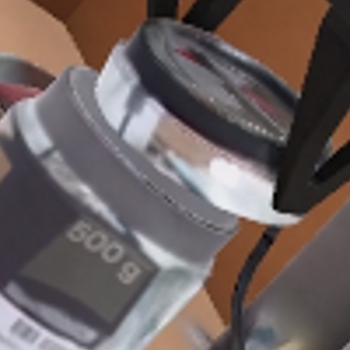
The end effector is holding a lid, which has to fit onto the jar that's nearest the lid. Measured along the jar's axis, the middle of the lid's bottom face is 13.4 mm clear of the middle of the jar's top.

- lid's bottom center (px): (204, 151)
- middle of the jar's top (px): (157, 149)
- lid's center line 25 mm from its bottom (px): (237, 92)
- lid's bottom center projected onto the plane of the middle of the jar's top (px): (180, 177)
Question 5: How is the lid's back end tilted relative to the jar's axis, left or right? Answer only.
left
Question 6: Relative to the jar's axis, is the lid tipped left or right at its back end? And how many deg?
left, 12°
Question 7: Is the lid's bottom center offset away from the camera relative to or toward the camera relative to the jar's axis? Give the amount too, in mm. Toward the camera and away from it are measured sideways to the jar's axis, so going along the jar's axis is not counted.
Unclear from this view: somewhere between 9.0 mm toward and 11.0 mm away. I'd look again from closer, or from another side.
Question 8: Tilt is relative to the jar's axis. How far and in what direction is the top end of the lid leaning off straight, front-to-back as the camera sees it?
6° toward the camera
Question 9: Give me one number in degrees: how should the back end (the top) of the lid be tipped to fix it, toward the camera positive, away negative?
-6°
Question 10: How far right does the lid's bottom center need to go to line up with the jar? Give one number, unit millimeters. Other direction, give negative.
-12.4
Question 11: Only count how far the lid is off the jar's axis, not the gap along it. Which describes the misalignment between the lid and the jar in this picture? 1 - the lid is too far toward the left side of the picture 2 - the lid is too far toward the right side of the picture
2
